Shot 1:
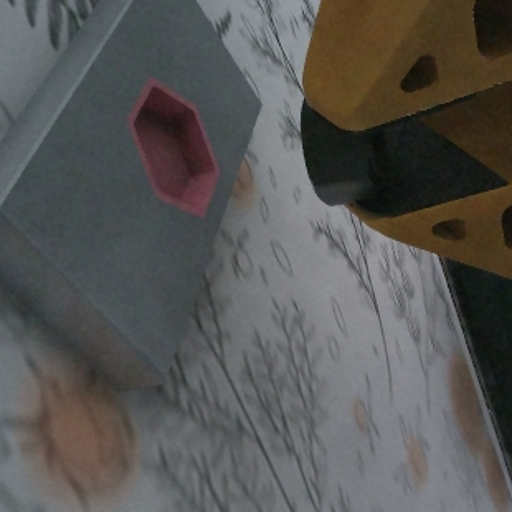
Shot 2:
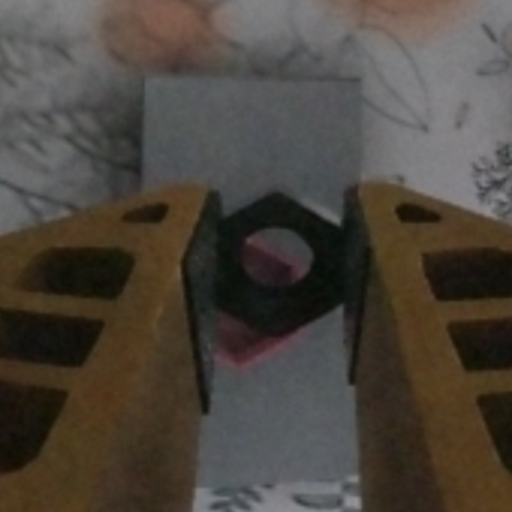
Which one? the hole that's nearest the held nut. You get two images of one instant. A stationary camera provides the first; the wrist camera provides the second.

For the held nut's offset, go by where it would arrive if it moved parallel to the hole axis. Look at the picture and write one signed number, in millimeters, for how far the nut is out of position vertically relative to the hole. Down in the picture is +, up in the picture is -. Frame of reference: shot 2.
-15 mm

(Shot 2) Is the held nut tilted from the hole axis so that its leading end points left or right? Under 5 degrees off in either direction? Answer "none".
Right

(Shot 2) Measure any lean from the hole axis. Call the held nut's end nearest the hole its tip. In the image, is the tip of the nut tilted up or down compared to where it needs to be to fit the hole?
up

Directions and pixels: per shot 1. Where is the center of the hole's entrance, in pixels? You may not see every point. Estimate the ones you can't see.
[177, 148]

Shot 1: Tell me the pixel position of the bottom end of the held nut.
[315, 148]

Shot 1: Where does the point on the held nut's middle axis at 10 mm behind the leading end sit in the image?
[375, 140]

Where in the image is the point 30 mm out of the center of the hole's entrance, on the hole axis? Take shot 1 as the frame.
[314, 104]

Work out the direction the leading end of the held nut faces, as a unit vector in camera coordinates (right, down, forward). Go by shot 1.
[-0.98, 0.12, 0.16]

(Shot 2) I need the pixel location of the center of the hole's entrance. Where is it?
[239, 303]

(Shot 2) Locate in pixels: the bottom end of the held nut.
[277, 250]

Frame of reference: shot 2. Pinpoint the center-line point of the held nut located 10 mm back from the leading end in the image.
[275, 267]

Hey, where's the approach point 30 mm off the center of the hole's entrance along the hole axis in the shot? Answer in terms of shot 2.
[267, 348]

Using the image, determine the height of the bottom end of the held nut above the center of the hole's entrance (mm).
33 mm

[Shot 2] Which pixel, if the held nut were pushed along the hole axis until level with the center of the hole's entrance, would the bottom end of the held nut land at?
[243, 222]

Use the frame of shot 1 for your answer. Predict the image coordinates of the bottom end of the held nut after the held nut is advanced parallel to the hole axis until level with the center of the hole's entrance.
[150, 198]

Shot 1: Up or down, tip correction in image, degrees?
Down 8.7°

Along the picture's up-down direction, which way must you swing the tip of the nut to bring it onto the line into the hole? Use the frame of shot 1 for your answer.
Downward
